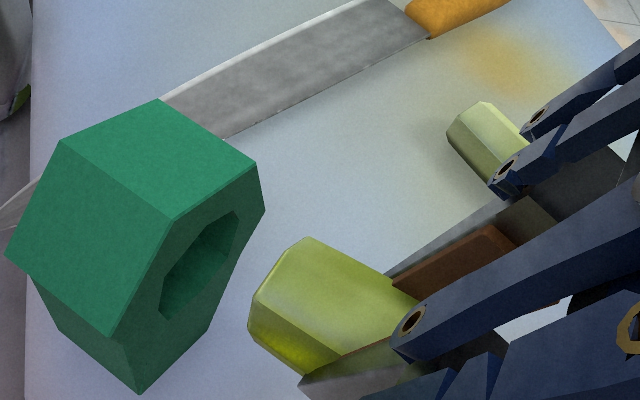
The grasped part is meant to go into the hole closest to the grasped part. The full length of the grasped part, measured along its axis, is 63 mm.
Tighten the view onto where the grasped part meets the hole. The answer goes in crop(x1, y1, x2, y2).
crop(120, 100, 420, 400)
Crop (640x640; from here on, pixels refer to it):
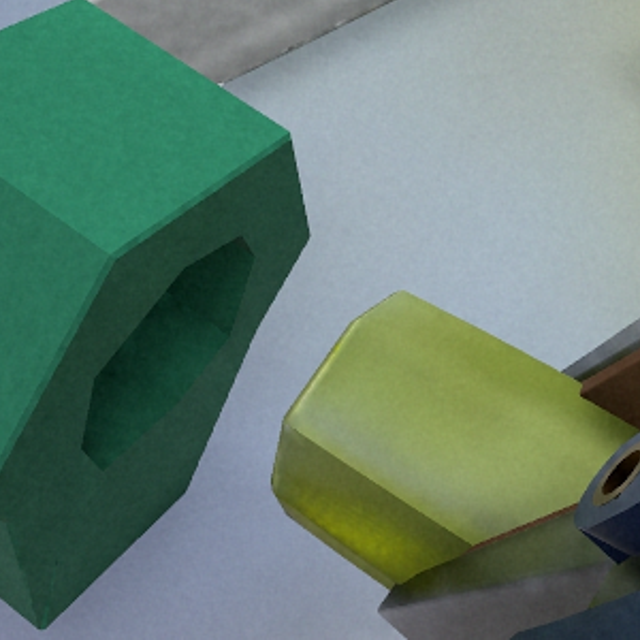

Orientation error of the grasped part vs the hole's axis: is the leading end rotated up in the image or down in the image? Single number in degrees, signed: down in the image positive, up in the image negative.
+2

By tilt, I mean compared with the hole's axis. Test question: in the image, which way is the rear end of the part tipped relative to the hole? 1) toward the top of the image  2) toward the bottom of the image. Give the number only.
1

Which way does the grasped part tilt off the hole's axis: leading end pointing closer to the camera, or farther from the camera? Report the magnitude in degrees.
Farther, 6°

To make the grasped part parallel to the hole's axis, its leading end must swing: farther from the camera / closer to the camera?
Closer
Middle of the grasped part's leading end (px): (338, 394)
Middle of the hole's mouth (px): (172, 349)
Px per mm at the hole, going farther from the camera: 2.6
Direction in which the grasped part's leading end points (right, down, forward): [-0.83, -0.47, 0.31]
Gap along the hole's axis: 21.5 mm
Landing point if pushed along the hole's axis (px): (205, 300)
